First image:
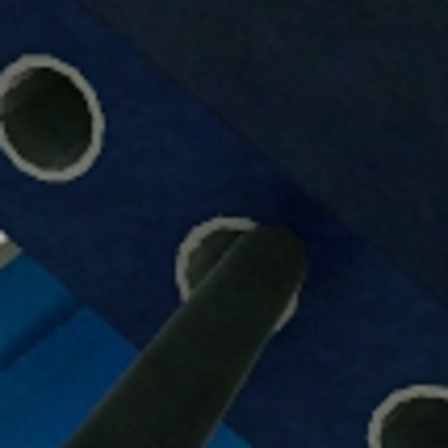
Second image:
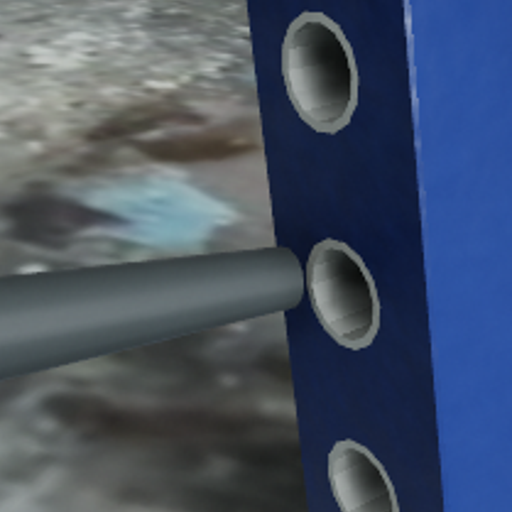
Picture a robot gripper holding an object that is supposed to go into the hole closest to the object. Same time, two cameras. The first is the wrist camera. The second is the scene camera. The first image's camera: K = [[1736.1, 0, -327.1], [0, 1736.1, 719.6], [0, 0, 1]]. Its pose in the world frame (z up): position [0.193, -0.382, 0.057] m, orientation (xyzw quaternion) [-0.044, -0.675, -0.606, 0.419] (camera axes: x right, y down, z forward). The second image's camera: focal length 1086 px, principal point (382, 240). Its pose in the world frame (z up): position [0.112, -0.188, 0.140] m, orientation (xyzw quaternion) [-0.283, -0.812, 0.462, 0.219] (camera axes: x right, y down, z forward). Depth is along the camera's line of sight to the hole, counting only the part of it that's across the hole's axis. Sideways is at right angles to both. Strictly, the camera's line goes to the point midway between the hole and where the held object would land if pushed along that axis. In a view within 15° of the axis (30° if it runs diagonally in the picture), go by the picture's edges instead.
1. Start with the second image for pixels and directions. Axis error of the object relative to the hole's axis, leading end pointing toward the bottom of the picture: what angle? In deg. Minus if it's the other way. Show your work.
Leading end at (285, 277)
20 mm back along its center line: (132, 304)
If it were straight, that would be at (137, 328)
The difference has a component of 24.1 px toward the top of the picture
At about 9.26 px/mm, that's 24.1 / 9.26 = 2.6 mm
Its tail end leans asin(2.6 / 20) = 7° that way, so its leading end points toward the bottom of the picture
=> 7

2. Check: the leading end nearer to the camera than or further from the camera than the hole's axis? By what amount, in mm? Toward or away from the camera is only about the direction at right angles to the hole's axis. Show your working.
The second image: leading end at (285, 277), hole at (341, 294)
The first image: leading end at (269, 259), hole at (235, 279)
Let g be the gap along the axis, d the offset away from the second image's camera, and s the offset downward in the second image
s ≈ -4.1 mm
In the second image it looks 5.6 mm out along the axis: 0.82 g + 0.57 d + 0.01 s = 5.6
In the first image it looks -3.5 mm out along the axis: 0.6 g - 0.69 d + 0.41 s = -3.5
Solving: g = 3.1 mm, d = 5.4 mm
=> Further, 5.4 mm
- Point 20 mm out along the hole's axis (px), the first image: (137, 369)
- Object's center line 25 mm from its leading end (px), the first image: (173, 395)
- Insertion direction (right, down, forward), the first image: [0.64, -0.57, 0.51]
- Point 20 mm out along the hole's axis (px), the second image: (196, 348)
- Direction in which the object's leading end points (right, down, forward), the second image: [0.77, -0.13, 0.62]
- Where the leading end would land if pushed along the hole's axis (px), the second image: (306, 270)
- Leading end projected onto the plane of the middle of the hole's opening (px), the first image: (284, 246)

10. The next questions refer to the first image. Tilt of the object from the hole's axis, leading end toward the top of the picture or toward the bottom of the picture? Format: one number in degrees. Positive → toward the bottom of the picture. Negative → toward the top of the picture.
-7

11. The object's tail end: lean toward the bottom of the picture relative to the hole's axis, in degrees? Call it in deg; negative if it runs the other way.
7
